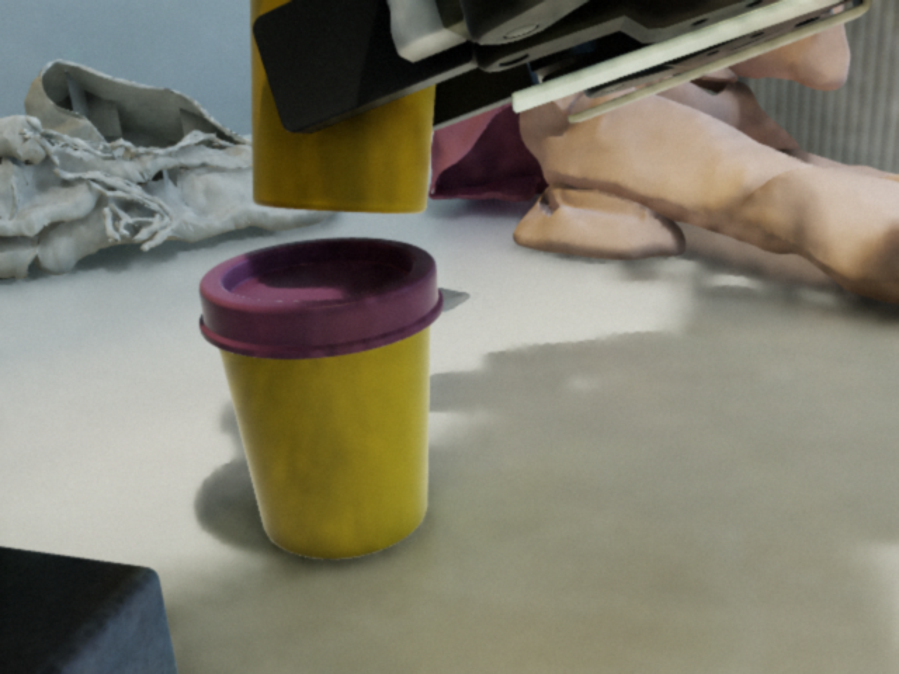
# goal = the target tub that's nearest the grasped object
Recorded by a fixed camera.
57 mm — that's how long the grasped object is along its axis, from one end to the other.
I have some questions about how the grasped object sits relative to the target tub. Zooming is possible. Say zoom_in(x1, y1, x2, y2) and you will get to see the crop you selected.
zoom_in(170, 0, 610, 440)
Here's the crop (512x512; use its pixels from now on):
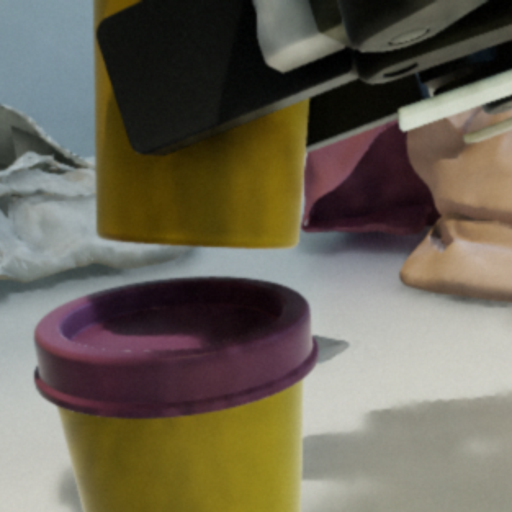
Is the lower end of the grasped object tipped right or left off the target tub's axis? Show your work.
Lower end at (198, 243)
10 mm back along its center line: (200, 187)
If it were straight, that would be at (192, 188)
The difference has a component of 7.6 px right
At about 5.65 px/mm, that's 7.6 / 5.65 = 1.3 mm
Its tail end leans asin(1.3 / 10) = 7° that way, so its lower end points left
So: Left
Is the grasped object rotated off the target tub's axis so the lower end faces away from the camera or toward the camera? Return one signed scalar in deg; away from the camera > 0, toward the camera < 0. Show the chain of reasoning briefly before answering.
Lower end at (198, 243)
10 mm back along its center line: (200, 187)
If it were straight, that would be at (192, 188)
The difference has a component of 2.1 px away from the camera
At about 1.04 px/mm, that's 2.1 / 1.04 = 2.0 mm
Its tail end leans asin(2.0 / 10) = 12° that way, so its lower end points toward the camera
So: -12
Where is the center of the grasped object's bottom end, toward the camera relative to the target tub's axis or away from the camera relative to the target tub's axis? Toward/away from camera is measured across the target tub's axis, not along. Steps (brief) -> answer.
Lower end at (198, 243), target tub at (173, 312)
Gap along the axis ≈ 8.3 mm
Pushed straight on, it lands at (202, 288)
Its miss has a component of 20.9 px away from the camera
Scale that way ≈ 1.57 px/mm
Offset = 20.9 / 1.57 = 13.3 mm
So: Away
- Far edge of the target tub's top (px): (170, 276)
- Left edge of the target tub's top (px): (32, 325)
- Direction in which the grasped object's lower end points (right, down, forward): [-0.05, 0.99, 0.16]
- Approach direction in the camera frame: [0.06, 0.93, 0.37]
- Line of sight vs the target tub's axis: 73°
